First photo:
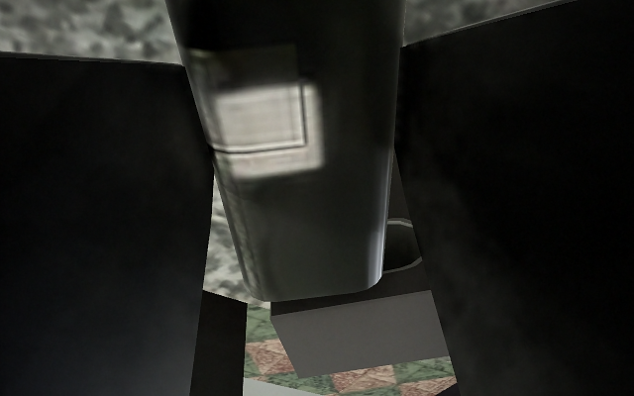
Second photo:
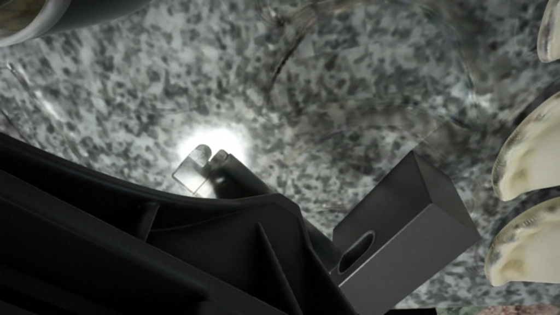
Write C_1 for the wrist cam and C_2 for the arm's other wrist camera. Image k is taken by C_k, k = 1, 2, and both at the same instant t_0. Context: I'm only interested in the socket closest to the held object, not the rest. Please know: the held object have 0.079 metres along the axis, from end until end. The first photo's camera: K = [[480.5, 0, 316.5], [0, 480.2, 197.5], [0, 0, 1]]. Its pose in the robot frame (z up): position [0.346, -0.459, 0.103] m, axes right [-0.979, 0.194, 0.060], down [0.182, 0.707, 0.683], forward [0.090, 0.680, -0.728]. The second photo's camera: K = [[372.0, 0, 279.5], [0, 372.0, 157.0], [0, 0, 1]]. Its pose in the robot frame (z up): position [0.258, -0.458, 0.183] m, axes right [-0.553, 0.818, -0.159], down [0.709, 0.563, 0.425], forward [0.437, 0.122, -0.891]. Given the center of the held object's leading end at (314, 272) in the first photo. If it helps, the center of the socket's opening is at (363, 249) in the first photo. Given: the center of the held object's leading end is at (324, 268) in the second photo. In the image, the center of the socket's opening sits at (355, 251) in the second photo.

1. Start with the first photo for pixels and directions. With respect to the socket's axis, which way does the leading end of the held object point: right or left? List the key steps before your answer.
Leading end at (314, 272)
30 mm back along its center line: (300, 134)
If it were straight, that would be at (269, 136)
The difference has a component of 30.9 px right
At about 7.55 px/mm, that's 30.9 / 7.55 = 4.1 mm
Its back end leans asin(4.1 / 30) = 8° that way, so its leading end points left
Final answer: left

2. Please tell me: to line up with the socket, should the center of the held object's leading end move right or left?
right

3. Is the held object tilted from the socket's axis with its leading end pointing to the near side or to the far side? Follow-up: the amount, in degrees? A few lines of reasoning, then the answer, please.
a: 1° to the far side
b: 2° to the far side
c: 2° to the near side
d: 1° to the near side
If it were straight, the held object would be seen about 39° from end-on
It's seen about 37° from end-on
Its back end leans 39 - 37 = 2° to the near side, so its leading end points to the far side
Final answer: b

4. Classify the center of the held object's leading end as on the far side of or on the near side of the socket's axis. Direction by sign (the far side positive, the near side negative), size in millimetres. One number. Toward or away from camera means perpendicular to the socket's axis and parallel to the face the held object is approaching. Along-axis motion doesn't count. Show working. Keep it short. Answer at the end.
The first photo: leading end at (314, 272), socket at (363, 249)
The second photo: leading end at (324, 268), socket at (355, 251)
Let g be the gap along the axis, d the offset away from the first photo's camera, and s the offset to the right in the first photo
s ≈ -10.2 mm
In the first photo it looks -2.3 mm out along the axis: 0.64 g + 0.76 d + 0.06 s = -2.3
In the second photo it looks 7.4 mm out along the axis: 0.91 g + 0.37 d - 0.18 s = 7.4
Solving: g = 10.7 mm, d = -11.2 mm
Final answer: -11.2
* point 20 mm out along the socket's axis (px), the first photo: (348, 178)
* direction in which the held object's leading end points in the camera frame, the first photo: [0.06, 0.72, 0.70]
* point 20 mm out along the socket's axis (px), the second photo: (321, 229)
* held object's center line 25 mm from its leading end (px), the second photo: (284, 234)
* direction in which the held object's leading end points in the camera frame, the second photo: [0.74, 0.65, 0.19]
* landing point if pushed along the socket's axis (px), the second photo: (343, 280)
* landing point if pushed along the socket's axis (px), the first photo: (325, 305)

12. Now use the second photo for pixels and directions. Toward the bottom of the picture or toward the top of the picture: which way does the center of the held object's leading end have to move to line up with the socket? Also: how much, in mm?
14.3 mm up

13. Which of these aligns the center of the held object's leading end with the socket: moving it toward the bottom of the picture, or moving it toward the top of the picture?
up
